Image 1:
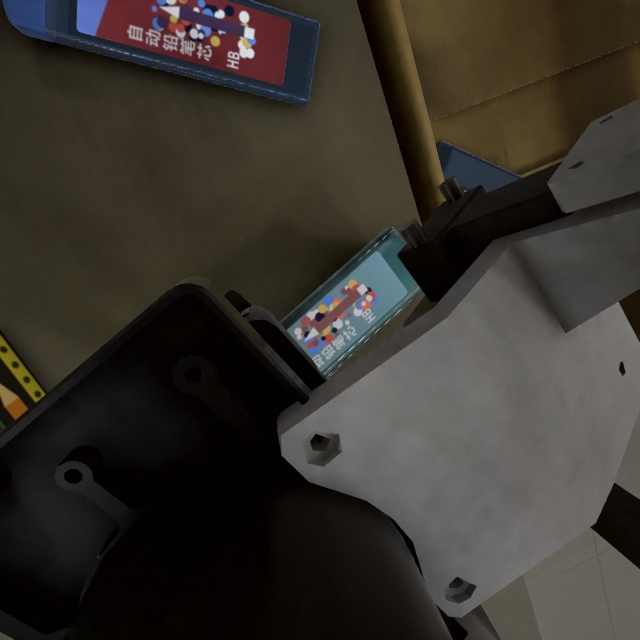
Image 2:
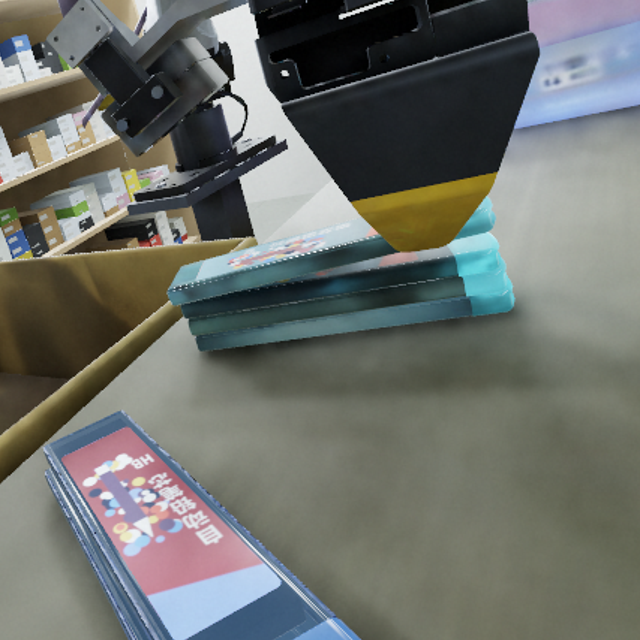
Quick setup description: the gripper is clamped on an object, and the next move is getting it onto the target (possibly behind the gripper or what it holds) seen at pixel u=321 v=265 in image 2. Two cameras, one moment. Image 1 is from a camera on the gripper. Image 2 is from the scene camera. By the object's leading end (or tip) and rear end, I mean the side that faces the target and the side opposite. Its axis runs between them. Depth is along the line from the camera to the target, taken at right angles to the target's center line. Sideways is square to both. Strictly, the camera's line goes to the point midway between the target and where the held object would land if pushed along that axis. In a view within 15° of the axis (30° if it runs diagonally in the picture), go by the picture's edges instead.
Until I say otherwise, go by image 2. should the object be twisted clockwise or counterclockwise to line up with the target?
counterclockwise

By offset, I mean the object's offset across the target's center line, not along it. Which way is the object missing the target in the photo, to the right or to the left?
It's missing it to the left.

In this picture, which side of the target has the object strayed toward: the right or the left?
It has strayed toward the left.

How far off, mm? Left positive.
1.4 mm

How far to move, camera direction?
8.3 mm away from the camera.

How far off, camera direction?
8.3 mm too close to the camera.

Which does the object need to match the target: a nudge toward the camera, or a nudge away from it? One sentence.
It needs a nudge away from the camera.

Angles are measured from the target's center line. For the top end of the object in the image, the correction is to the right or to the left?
right

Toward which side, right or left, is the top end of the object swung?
left

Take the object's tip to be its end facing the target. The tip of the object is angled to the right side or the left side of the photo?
It is angled to the right side.
